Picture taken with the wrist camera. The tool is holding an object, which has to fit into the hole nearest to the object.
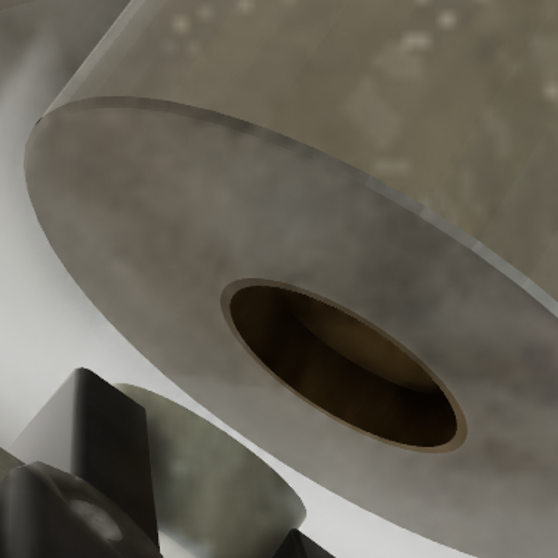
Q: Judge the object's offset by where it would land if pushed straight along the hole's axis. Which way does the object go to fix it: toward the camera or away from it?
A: Toward the camera, 2.0 mm.
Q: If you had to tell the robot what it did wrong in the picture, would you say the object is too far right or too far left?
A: I'd say it's too far left.
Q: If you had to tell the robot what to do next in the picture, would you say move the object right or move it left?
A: I'd say move it right.
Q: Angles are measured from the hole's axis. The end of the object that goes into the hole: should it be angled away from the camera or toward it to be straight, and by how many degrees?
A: Away from the camera, 3°
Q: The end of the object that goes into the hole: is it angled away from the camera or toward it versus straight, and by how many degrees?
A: Toward the camera, 3°
